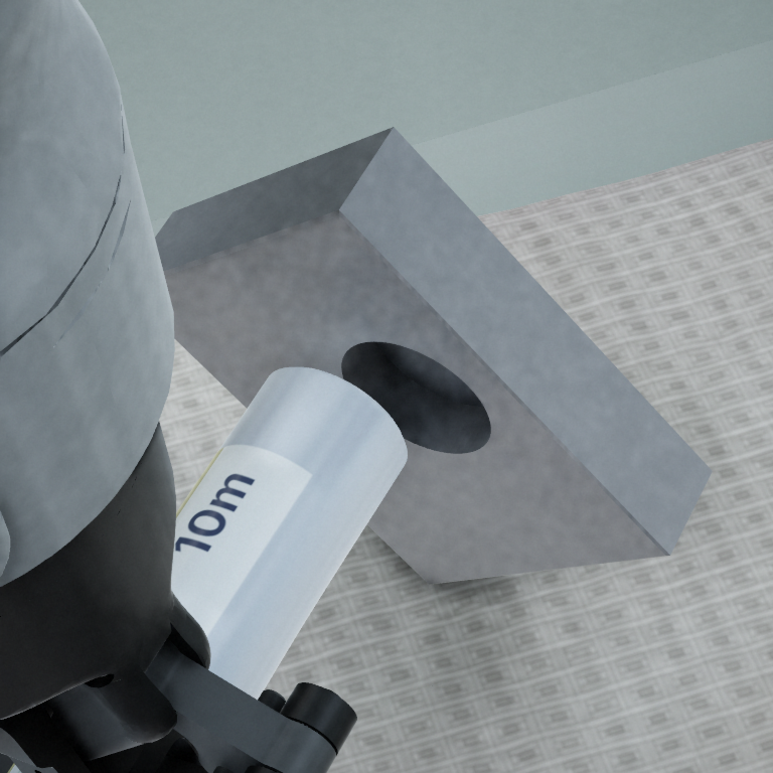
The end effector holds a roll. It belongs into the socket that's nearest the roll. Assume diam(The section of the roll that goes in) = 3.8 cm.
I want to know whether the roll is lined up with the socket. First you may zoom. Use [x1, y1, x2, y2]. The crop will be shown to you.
[110, 230, 590, 710]
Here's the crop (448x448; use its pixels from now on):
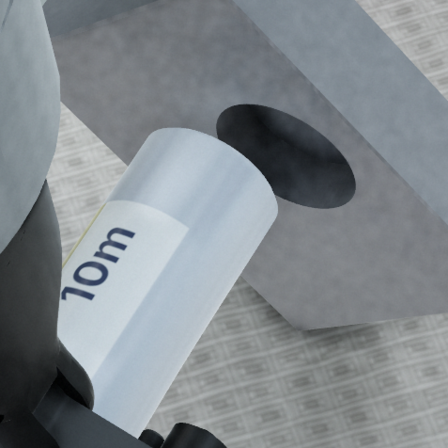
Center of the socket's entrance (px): [285, 157]
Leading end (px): [213, 175]
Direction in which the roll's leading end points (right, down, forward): [0.47, -0.74, 0.49]
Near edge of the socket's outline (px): [306, 123]
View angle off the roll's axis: 62 degrees
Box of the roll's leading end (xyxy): [148, 123, 280, 224]

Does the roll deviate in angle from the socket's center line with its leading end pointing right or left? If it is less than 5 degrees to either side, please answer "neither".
neither
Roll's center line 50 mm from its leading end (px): [113, 330]

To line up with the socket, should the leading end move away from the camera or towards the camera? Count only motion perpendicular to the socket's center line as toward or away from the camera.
Towards

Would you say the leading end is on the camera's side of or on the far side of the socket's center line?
Far side
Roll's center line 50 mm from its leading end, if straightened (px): [116, 332]
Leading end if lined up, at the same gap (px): [264, 191]
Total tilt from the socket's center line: 1 degree
